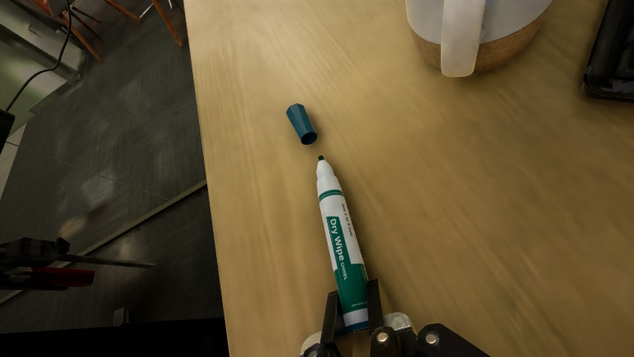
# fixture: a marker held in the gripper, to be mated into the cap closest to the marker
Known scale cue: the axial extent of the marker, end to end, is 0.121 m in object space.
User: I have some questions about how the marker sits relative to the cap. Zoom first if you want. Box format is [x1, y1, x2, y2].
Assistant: [280, 100, 380, 200]
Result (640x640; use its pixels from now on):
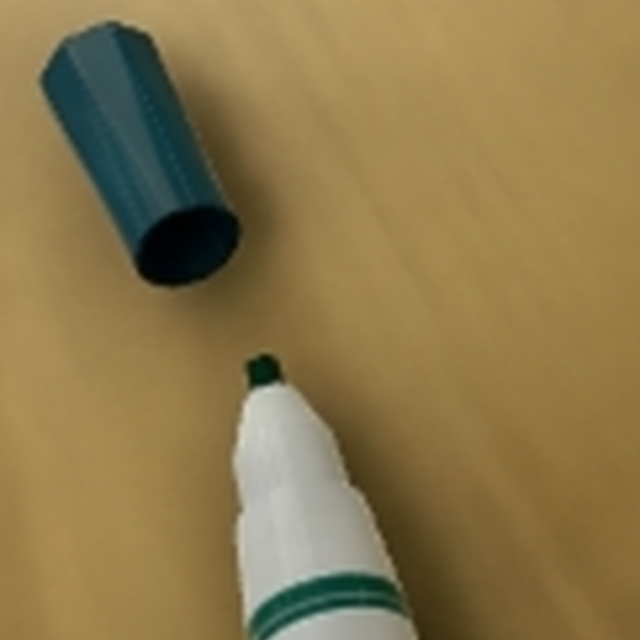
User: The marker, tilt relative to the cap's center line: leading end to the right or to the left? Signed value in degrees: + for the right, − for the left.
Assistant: 10
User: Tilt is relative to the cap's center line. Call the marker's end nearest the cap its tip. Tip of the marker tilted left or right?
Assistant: Right
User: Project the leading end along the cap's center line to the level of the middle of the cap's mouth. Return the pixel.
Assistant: (208, 252)
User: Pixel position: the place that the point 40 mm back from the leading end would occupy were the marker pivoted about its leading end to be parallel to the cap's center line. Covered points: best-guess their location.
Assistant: (398, 618)
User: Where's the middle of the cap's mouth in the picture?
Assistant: (187, 246)
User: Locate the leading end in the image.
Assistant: (262, 355)
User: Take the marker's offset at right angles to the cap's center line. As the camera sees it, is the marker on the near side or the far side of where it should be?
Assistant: the far side
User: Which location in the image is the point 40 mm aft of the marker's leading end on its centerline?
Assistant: (333, 638)
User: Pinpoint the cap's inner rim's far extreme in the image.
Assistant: (203, 276)
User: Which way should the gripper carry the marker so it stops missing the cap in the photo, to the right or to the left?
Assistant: It should carry it to the left.
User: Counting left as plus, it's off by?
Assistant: -2.0 mm
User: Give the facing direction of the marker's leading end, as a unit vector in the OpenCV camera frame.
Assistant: [-0.19, -0.81, 0.55]
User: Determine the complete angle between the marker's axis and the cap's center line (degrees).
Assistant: 11 degrees
